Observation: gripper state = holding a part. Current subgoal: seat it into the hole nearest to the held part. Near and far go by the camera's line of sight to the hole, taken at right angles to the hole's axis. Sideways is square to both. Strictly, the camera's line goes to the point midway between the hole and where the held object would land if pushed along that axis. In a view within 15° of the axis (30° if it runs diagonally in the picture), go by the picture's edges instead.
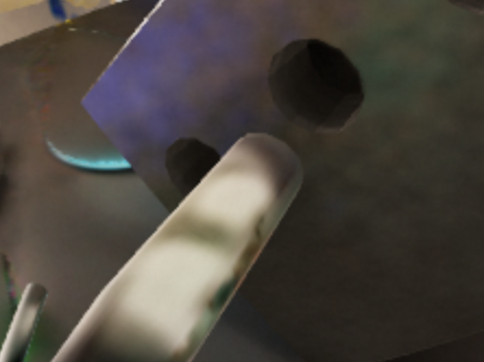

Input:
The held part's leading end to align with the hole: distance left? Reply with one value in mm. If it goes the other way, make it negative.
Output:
3.1
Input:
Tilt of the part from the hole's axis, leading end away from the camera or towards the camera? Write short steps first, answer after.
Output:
If it were straight, the part would be seen about 43° from end-on
It's seen about 46° from end-on
Its tail end leans 46 - 43 = 3° away from the camera, so its leading end points towards the camera
Answer: towards
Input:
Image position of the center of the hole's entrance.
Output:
(314,88)
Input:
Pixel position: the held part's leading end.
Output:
(268,165)
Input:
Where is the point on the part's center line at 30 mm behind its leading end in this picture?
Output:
(144,322)
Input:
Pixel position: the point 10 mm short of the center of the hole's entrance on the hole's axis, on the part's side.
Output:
(287,114)
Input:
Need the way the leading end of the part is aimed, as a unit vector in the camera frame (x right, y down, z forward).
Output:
[0.44, -0.43, 0.79]
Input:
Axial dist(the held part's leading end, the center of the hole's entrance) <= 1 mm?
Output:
no
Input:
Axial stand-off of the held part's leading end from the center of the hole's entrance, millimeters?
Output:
19.5 mm
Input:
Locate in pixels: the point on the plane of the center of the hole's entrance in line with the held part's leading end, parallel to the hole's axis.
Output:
(322,106)
